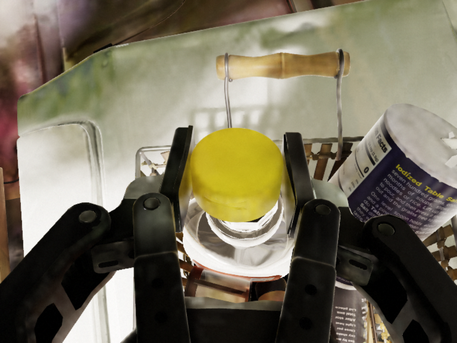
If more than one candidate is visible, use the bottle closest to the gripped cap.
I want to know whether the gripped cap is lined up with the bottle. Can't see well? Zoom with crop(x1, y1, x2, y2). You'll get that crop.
crop(150, 90, 310, 250)
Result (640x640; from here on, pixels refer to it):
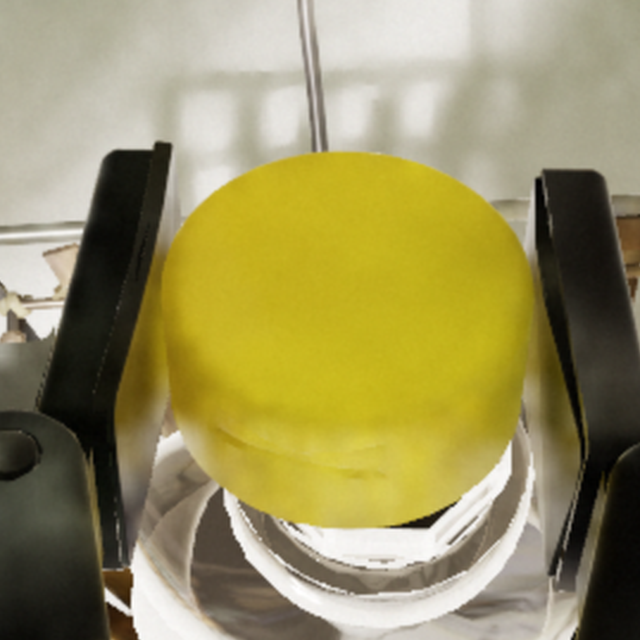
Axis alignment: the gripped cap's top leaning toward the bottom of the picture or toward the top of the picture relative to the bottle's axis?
Up
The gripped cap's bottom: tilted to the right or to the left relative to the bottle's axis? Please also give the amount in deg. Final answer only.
0°
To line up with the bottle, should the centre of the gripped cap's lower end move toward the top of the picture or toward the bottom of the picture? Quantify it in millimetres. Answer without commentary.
0.2 mm down
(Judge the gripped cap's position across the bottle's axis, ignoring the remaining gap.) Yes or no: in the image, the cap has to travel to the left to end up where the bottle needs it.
No
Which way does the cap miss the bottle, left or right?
left
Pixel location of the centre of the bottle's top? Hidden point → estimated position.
(382, 413)
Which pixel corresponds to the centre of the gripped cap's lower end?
(345, 385)
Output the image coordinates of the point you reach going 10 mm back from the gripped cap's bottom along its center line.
(347, 318)
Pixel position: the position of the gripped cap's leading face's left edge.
(169, 384)
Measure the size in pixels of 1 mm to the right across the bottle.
9.5
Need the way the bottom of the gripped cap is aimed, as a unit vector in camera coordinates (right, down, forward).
[0.00, 0.66, 0.76]
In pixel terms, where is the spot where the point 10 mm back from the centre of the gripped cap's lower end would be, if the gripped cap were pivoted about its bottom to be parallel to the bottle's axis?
(346, 359)
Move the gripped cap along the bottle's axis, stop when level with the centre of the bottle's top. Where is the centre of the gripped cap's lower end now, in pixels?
(344, 411)
